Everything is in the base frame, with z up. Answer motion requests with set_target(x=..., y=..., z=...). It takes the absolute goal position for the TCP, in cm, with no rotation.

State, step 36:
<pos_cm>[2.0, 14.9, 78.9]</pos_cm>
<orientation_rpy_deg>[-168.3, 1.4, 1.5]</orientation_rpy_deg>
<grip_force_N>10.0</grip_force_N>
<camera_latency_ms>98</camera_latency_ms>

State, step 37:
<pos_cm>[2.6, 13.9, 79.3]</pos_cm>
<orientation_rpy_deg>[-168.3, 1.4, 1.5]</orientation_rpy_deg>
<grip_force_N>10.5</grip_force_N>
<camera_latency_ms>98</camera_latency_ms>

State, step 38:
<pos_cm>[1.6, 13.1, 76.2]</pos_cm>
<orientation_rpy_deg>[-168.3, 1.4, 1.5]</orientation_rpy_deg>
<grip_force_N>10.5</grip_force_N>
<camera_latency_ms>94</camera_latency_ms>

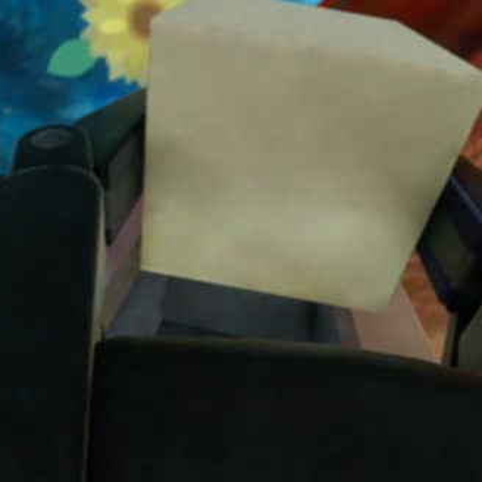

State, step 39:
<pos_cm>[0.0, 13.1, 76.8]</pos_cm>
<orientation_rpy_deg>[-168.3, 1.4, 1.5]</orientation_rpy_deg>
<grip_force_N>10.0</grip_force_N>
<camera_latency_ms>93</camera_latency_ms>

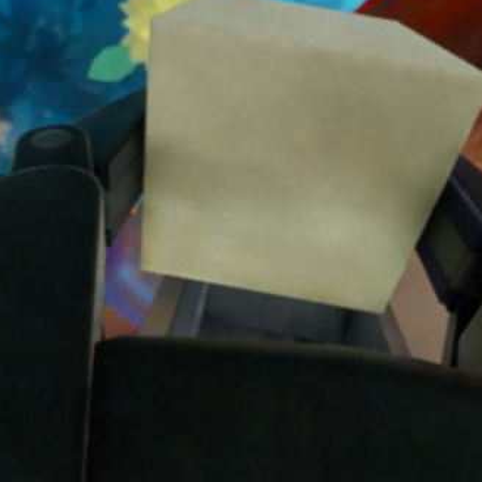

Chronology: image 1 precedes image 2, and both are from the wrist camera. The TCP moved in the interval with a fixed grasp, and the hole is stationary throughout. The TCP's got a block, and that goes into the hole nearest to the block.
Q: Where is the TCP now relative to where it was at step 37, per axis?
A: [-2.6, -0.8, -2.5]
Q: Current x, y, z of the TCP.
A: [0.0, 13.1, 76.8]
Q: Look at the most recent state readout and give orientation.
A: [-168.3, 1.4, 1.5]
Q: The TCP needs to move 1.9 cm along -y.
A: set_target(x=0.0, y=11.2, z=76.8)
